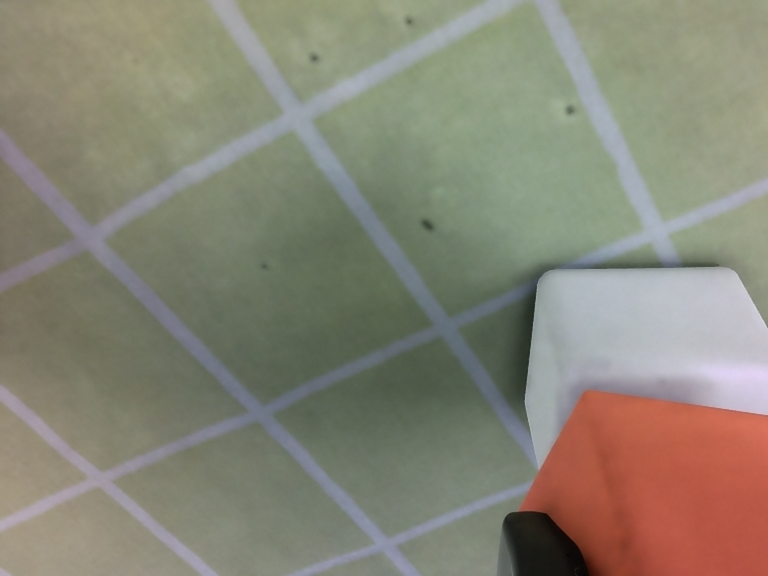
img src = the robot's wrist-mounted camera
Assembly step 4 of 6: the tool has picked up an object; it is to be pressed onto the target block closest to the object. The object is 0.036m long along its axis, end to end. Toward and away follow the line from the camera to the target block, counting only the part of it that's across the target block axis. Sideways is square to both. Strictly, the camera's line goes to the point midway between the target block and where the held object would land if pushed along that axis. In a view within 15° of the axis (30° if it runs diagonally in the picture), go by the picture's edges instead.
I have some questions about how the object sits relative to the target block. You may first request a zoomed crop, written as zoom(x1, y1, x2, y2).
zoom(358, 166, 768, 576)
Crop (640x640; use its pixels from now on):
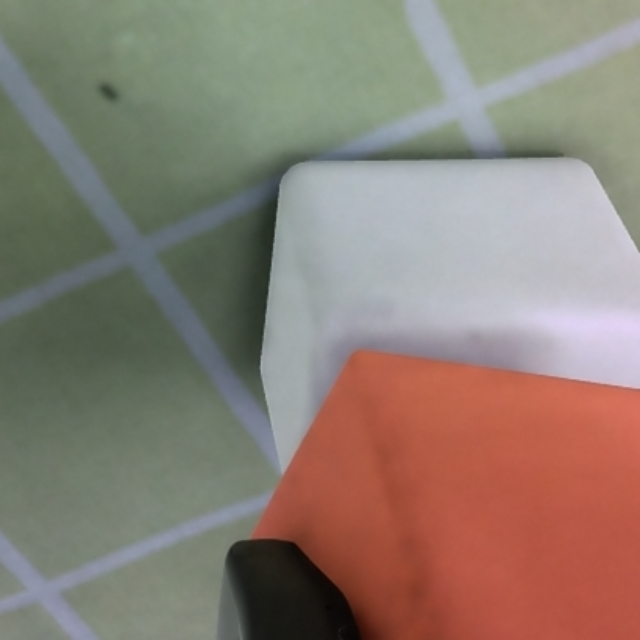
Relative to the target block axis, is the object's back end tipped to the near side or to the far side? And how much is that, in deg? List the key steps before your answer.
Leading end at (463, 499)
10 mm back along its center line: (493, 598)
If it were straight, that would be at (494, 592)
The difference has a component of 5.7 px to the far side
At about 7.33 px/mm, that's 5.7 / 7.33 = 0.8 mm
Its back end leans asin(0.8 / 10) = 5° that way, so its leading end points to the near side
Answer: 5 degrees to the far side
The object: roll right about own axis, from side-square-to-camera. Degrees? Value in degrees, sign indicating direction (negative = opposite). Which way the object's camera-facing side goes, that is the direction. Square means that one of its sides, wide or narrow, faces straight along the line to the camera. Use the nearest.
34
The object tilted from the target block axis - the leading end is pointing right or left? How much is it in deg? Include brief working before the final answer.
Leading end at (463, 499)
10 mm back along its center line: (493, 598)
If it were straight, that would be at (494, 592)
The difference has a component of 2.3 px left
At about 12.26 px/mm, that's 2.3 / 12.26 = 0.2 mm
Its back end leans asin(0.2 / 10) = 1° that way, so its leading end points right
Answer: 1 degree right
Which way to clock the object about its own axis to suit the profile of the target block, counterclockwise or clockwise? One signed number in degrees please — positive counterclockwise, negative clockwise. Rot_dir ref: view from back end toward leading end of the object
14
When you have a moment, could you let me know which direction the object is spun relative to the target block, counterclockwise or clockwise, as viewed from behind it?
Clockwise
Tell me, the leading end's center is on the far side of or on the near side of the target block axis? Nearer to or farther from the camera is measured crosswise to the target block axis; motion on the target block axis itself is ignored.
Near side
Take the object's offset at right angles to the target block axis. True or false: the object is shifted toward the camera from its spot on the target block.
True
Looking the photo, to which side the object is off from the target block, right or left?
Left
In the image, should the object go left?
No
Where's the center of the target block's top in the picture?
(477, 442)
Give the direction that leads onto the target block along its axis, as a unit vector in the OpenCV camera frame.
[-0.02, -0.60, 0.80]
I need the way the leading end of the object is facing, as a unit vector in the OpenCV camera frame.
[-0.03, -0.66, 0.75]
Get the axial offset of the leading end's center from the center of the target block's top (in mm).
12.8
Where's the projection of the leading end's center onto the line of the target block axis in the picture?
(514, 545)
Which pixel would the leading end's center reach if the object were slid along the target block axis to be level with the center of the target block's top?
(429, 397)
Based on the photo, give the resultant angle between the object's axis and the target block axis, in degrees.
5
